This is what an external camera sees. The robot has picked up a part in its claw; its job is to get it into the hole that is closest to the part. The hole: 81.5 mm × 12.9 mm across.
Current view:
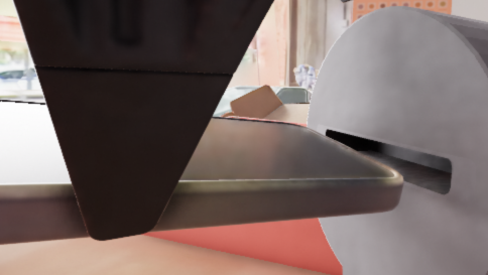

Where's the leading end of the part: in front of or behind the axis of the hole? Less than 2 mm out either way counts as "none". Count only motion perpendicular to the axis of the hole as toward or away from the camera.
none

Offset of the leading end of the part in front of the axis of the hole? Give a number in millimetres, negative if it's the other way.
1

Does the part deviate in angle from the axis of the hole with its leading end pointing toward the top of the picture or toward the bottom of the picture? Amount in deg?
Down, 5°

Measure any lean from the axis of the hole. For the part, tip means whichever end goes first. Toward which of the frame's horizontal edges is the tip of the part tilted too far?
Toward the bottom edge

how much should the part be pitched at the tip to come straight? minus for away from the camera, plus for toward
+3°

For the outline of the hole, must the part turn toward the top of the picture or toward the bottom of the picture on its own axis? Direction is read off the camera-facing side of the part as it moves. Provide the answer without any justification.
Up

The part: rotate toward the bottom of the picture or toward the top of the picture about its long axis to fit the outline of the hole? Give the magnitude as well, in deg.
Up, 7°
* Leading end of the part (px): (345, 157)
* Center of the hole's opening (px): (374, 155)
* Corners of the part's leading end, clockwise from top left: (307, 125), (406, 173), (399, 203), (303, 146)
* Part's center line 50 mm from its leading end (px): (225, 154)
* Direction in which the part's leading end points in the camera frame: [0.83, 0.09, 0.55]
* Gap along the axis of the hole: 16 mm
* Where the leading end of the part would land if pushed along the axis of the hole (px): (375, 155)
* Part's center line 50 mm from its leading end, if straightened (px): (223, 168)
